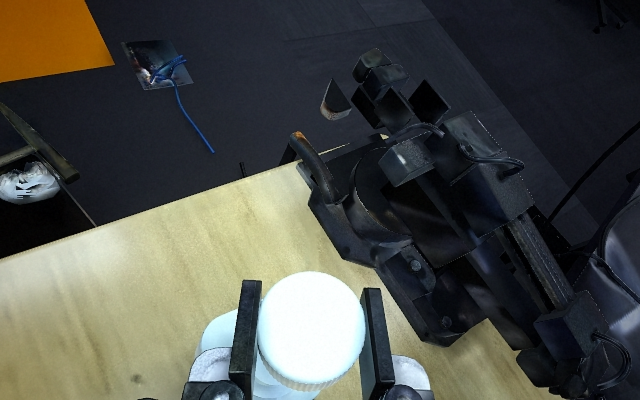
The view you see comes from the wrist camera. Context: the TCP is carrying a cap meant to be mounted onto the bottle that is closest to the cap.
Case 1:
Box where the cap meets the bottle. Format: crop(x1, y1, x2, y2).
crop(190, 200, 390, 400)
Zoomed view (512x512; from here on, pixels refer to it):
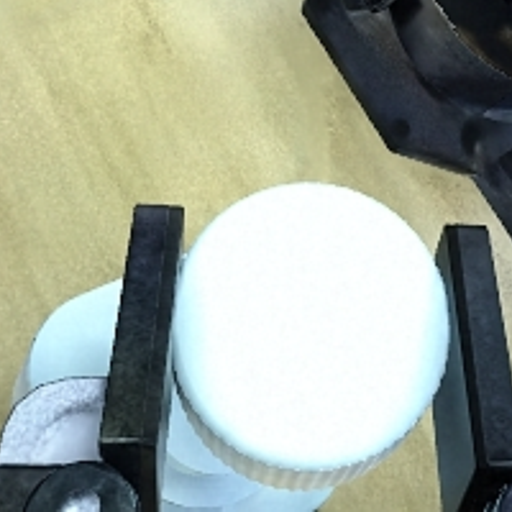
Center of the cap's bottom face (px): [302, 348]
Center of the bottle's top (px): [222, 389]
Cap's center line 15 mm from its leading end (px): [308, 323]
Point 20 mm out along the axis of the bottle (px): [249, 376]
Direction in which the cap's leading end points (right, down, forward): [-0.08, 0.53, 0.84]
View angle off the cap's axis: 13.1°
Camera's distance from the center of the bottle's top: 19.4 cm
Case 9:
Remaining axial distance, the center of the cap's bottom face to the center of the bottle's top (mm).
Unclear when looking along the axis: about 16 to 37 mm. A side view would help.
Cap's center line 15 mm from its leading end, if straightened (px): [333, 333]
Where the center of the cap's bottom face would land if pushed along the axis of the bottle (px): [249, 374]
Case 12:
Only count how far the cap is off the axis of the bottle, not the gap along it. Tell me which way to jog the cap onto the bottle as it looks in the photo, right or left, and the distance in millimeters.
Left, 4.9 millimeters
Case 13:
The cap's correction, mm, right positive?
-4.9 mm
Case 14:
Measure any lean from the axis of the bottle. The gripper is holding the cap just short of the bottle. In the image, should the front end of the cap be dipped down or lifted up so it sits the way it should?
up
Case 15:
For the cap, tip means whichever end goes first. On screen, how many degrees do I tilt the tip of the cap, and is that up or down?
4.5°, up
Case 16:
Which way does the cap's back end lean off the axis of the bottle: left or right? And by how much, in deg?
14.1° left
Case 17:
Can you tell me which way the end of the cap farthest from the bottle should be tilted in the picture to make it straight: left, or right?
Right
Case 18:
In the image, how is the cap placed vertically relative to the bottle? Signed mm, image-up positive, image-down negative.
+2.8 mm
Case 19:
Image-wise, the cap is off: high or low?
High
